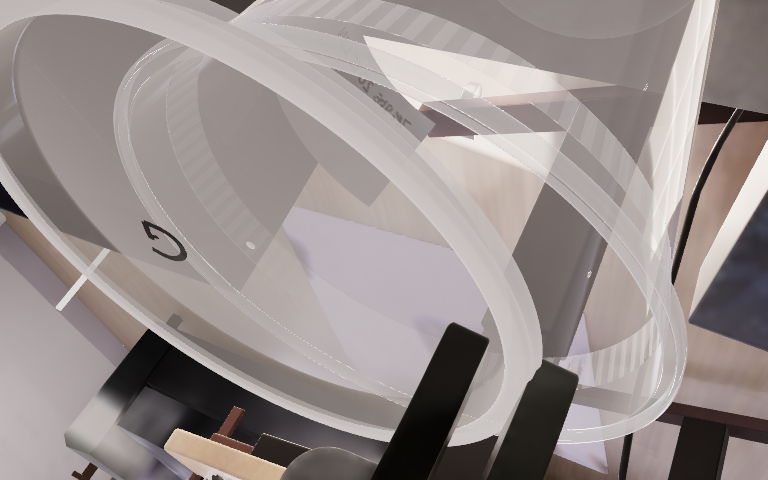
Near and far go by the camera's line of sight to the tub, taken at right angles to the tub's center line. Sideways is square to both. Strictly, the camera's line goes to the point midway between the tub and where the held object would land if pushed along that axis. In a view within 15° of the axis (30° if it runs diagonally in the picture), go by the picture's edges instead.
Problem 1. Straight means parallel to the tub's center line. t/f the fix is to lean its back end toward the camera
false
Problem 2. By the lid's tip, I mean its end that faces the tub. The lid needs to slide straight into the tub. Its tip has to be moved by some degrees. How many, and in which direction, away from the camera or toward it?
3 degrees, toward the camera.
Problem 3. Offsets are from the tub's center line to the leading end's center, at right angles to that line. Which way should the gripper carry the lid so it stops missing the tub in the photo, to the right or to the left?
It should carry it to the right.
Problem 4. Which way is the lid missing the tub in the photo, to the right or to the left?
It's missing it to the left.
